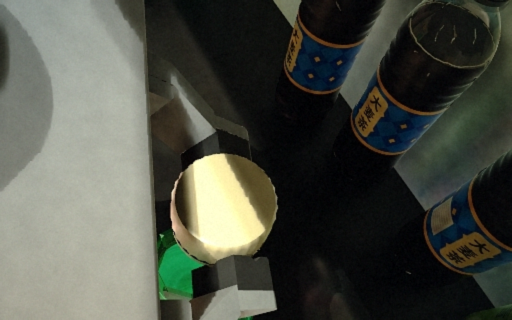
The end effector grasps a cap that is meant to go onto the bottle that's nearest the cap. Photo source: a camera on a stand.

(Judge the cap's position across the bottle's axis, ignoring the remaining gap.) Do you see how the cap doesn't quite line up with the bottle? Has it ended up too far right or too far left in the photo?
It's ended up too far right.

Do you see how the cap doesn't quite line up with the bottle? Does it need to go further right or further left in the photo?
It needs to go further left.

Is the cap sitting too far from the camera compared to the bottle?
Yes

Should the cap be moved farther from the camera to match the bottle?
No

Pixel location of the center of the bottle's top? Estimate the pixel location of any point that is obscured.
(189, 257)

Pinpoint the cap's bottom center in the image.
(220, 219)

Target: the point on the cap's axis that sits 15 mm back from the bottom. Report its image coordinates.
(225, 202)

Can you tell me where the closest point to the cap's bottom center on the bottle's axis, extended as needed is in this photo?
(188, 249)

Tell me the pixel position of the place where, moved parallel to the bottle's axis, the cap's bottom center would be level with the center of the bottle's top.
(219, 229)
